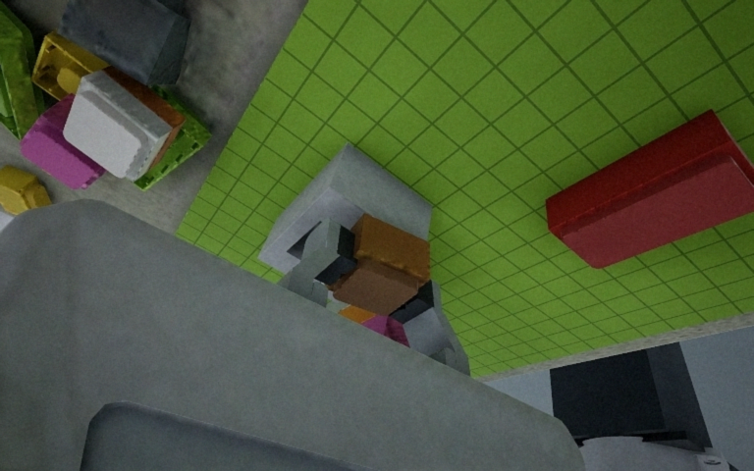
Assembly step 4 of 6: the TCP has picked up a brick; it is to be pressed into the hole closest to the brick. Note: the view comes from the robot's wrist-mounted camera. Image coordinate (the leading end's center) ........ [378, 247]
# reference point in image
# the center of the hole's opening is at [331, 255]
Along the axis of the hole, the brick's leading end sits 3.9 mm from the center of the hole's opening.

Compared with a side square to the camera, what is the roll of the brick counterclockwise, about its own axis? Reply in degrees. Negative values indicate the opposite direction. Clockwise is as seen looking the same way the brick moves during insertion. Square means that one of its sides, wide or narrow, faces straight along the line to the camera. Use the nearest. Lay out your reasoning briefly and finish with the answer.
Across its leading end, its midline runs from [346, 233] to [409, 260]
Square to the camera, that would run from [342, 244] to [415, 251]
So it's rolled about 27° clockwise
So: -27
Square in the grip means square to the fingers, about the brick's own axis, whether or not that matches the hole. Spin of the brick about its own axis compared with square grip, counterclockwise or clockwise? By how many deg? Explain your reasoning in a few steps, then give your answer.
Across its leading end, its midline runs from [346, 233] to [409, 260]
Square in the fingers, that would run from [349, 230] to [405, 263]
So it's rolled about 10° counterclockwise
So: Counterclockwise, 10 degrees
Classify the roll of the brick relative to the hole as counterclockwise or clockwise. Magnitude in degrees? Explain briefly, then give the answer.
Across its leading end, its midline runs from [346, 233] to [409, 260]
Matched to the hole, that would run from [348, 231] to [406, 262]
So it's rolled about 7° counterclockwise
So: Counterclockwise, 7 degrees
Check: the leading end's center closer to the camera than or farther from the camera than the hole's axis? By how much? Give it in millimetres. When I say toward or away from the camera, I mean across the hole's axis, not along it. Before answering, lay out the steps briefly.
Leading end at [378, 247], hole at [331, 255]
Gap along the axis ≈ 3.9 mm
Pushed straight in, it lands at [380, 240]
Its miss has a component of 28.2 px closer to the camera
Scale that way ≈ 1.32 px/mm
Offset = 28.2 / 1.32 = 21.4 mm
So: Closer, 21.4 mm
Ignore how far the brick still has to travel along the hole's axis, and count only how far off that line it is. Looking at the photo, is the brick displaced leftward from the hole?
No
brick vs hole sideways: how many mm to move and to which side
19.5 mm, left
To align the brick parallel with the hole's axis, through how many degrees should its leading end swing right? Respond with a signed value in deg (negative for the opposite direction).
+7
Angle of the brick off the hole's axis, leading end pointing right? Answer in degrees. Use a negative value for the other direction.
-7
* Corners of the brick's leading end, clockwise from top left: [364, 212], [430, 242], [390, 276], [330, 252]
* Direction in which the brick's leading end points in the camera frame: [0.08, -0.76, 0.65]
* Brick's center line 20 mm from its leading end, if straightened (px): [369, 285]
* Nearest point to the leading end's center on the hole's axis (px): [329, 261]
